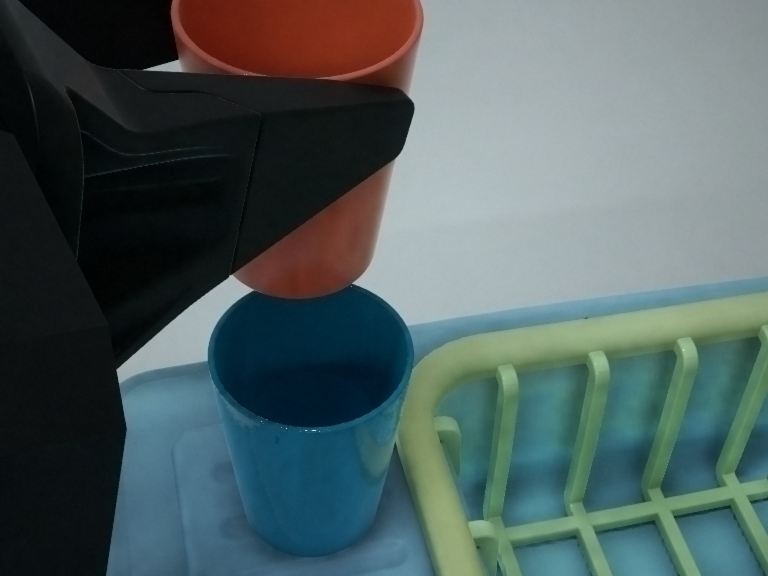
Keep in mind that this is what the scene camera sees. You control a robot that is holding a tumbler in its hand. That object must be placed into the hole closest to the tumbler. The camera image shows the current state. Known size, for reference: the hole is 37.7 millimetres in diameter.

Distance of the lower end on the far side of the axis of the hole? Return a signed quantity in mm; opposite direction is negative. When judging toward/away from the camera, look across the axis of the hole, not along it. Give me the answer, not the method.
13.5

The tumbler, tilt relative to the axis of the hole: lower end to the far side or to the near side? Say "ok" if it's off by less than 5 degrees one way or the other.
ok

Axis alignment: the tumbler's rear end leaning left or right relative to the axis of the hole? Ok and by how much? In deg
1 degree right

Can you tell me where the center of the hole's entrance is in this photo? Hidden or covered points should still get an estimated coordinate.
(311,349)

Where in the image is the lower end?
(297,244)

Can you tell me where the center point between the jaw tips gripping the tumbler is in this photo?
(339,56)

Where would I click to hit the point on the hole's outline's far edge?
(310,280)

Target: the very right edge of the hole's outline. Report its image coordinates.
(408,347)

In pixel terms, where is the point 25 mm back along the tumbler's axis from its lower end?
(297,143)

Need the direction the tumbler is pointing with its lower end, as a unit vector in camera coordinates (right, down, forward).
[-0.06, 0.69, 0.72]

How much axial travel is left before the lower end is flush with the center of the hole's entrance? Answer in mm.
15.9 mm

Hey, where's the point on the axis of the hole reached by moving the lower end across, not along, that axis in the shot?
(311,293)

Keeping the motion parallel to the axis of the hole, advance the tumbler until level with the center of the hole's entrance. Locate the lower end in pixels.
(298,300)

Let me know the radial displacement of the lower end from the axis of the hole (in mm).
13.8
